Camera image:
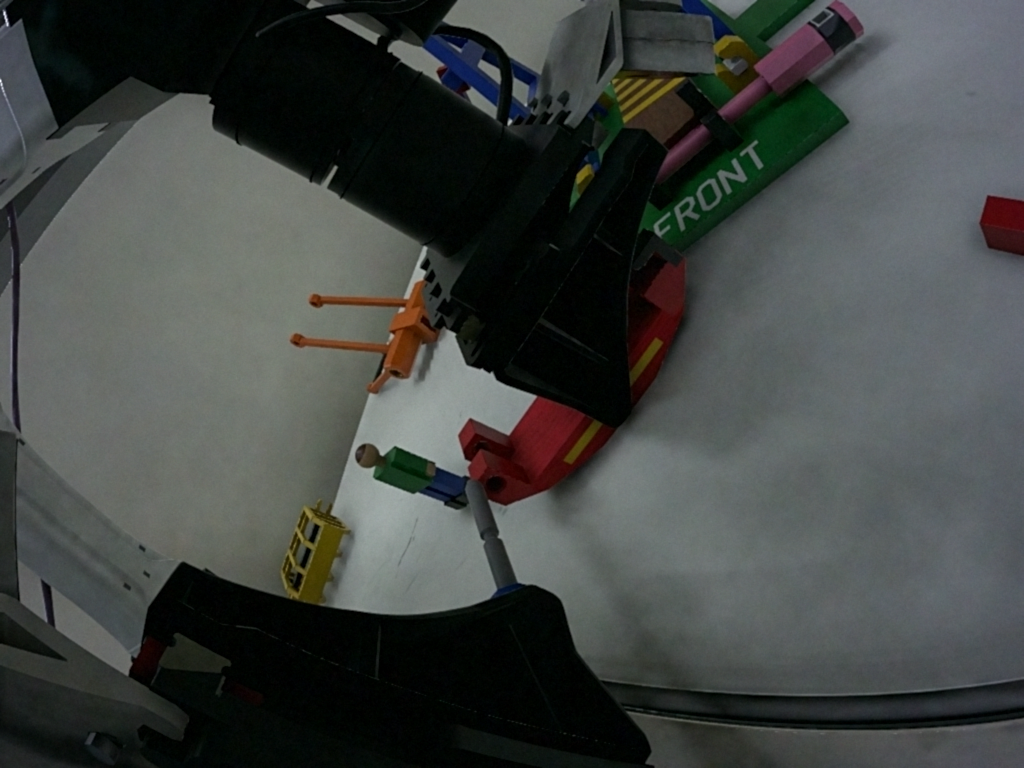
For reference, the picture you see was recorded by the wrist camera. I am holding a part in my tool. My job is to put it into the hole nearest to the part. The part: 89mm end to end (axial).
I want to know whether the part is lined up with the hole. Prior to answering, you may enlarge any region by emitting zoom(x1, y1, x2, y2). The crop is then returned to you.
zoom(390, 420, 530, 560)
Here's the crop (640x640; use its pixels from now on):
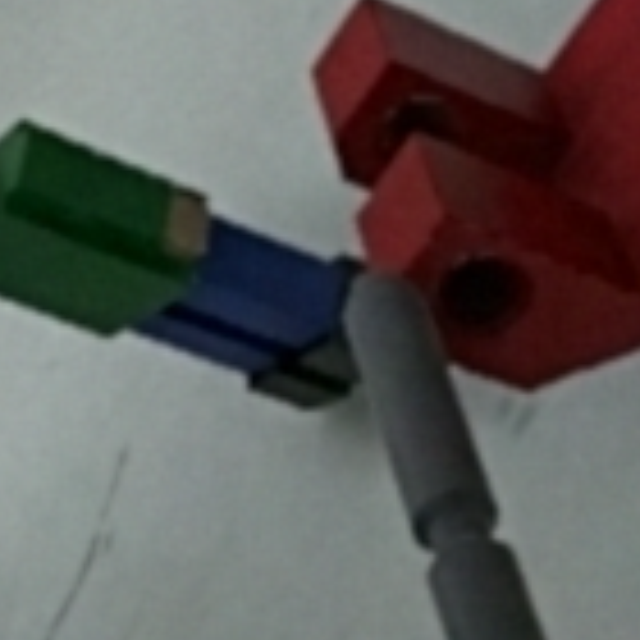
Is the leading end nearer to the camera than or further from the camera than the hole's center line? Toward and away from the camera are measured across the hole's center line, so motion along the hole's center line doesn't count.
nearer
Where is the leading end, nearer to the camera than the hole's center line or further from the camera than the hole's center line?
nearer
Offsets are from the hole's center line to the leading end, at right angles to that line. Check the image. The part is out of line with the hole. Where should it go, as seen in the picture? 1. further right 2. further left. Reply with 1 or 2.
1
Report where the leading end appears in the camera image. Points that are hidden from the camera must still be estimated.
[377, 287]
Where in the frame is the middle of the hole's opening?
[422, 136]
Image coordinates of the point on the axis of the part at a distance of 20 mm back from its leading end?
[420, 418]
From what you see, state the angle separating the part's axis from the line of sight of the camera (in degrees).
39
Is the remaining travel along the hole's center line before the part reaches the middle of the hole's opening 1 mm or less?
no
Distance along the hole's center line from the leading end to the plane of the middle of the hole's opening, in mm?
29.4 mm
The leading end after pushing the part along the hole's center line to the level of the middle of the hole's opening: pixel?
[323, 121]
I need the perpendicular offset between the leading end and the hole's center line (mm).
11.5
